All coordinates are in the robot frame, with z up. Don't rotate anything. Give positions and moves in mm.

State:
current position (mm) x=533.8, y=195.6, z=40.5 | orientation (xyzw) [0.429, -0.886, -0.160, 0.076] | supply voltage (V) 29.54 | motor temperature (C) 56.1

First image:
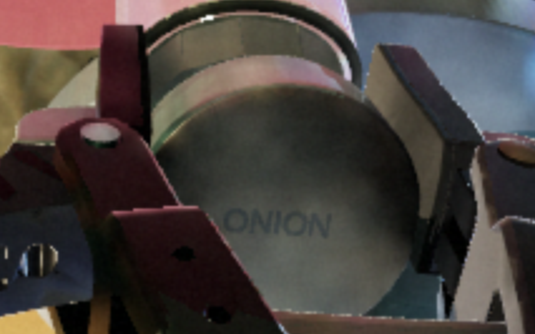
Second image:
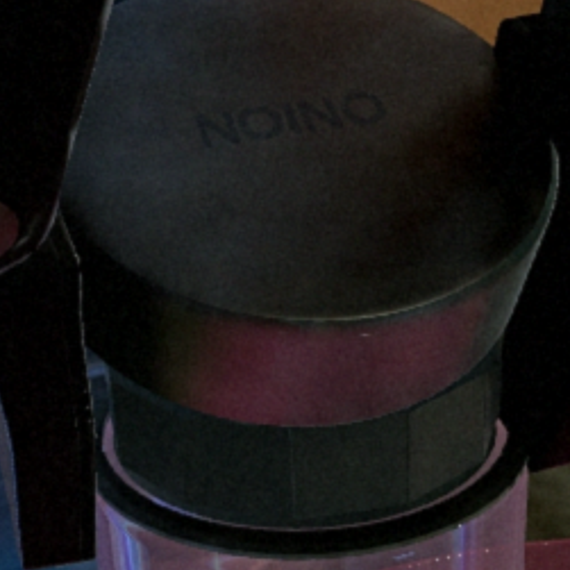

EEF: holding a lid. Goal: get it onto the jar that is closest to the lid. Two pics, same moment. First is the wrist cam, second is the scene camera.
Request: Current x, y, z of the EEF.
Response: x=533.8, y=195.6, z=40.5

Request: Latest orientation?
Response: [0.429, -0.886, -0.160, 0.076]

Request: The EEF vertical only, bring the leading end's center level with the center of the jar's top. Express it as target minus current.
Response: x=0.0, y=0.0, z=-10.7
